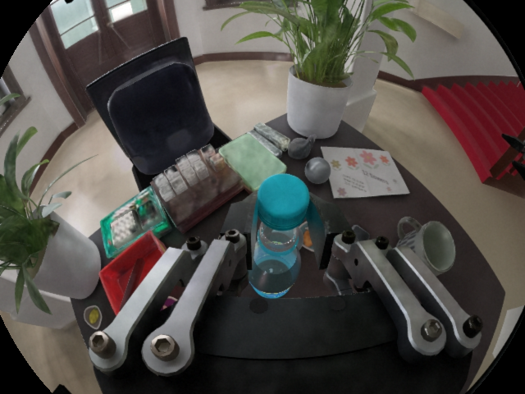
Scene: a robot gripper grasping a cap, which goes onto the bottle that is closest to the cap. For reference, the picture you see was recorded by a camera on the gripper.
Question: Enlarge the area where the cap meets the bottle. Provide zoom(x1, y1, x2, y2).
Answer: zoom(210, 160, 330, 280)
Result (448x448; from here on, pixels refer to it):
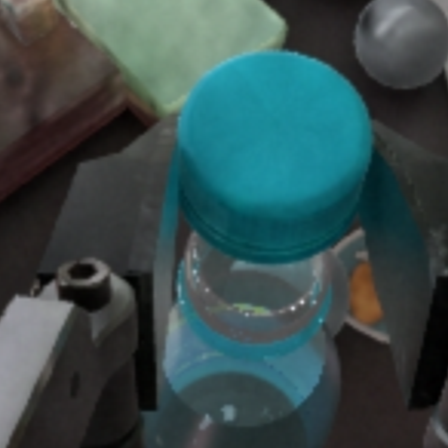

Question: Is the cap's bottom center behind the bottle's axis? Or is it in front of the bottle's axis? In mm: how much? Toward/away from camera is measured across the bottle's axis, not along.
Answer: 11.1 mm behind

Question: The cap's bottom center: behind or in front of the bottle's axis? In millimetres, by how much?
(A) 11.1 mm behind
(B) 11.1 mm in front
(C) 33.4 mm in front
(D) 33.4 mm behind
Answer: A

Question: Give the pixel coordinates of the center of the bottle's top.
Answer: (260, 254)

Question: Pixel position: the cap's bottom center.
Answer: (269, 177)

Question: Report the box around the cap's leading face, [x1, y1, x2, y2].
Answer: [174, 98, 362, 267]

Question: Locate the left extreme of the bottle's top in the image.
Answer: (190, 242)

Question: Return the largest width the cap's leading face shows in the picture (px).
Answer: 189

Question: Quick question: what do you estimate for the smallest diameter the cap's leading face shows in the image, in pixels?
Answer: 168

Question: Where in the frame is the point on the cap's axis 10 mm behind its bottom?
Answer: (273, 148)

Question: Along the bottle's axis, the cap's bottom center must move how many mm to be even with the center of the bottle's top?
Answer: 7.4 mm

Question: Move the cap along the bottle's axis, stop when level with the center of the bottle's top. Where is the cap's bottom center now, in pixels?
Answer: (266, 197)

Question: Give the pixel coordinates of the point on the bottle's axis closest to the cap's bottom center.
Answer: (263, 237)
